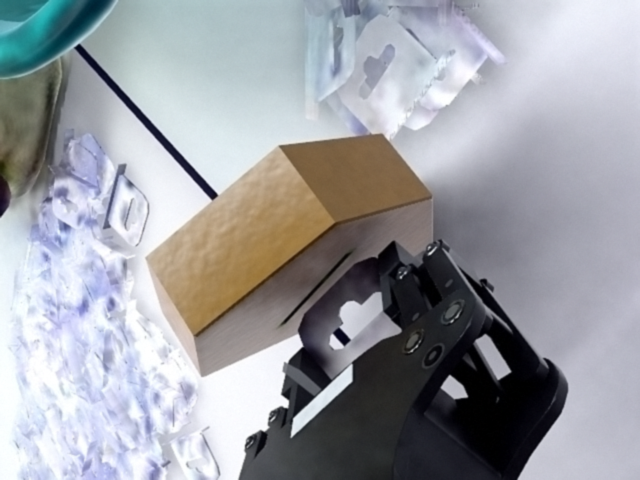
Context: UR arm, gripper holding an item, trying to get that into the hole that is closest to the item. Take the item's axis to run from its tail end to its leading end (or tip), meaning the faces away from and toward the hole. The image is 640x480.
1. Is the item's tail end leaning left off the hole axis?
no
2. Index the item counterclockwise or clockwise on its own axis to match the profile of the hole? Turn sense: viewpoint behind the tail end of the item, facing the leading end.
counterclockwise
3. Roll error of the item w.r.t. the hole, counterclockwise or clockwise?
clockwise
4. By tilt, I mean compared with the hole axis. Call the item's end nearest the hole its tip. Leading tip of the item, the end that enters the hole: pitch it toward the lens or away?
Away
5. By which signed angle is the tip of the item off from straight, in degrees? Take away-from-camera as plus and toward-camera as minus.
-2.8°
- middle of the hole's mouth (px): (313, 291)
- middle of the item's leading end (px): (329, 288)
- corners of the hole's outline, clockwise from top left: (346, 253), (353, 251), (285, 323), (278, 326)
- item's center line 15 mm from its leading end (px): (361, 324)
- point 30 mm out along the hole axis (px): (368, 368)
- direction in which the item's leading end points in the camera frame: [-0.65, -0.72, 0.23]
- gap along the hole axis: 2.9 mm
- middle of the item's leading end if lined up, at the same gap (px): (318, 298)
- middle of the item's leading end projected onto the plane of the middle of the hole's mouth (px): (324, 281)
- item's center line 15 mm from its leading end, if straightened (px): (357, 327)
